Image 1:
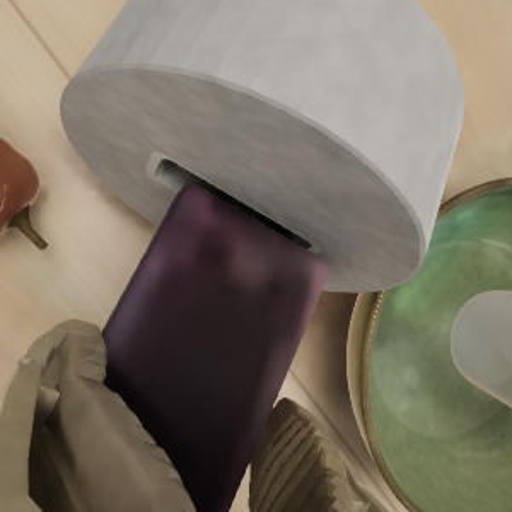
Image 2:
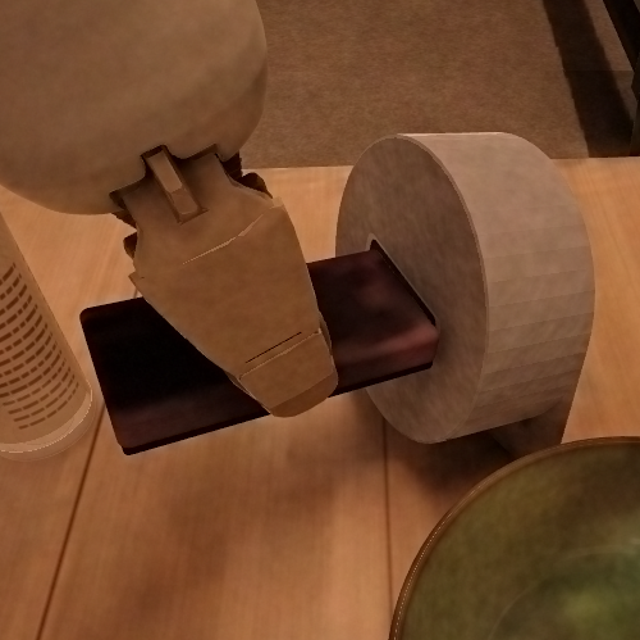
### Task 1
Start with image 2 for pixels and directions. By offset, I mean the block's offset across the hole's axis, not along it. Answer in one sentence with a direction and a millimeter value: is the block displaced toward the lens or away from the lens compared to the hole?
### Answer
It is displaced 9 mm toward the lens.

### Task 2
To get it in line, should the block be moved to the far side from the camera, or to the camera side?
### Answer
To the far side from the camera, 9 mm.

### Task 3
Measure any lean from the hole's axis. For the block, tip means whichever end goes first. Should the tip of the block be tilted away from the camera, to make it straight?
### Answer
Yes

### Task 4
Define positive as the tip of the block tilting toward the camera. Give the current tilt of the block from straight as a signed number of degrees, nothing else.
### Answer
4

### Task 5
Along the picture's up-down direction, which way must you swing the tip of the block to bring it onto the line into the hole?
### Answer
Downward

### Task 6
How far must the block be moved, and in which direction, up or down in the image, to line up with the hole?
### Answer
5 mm up
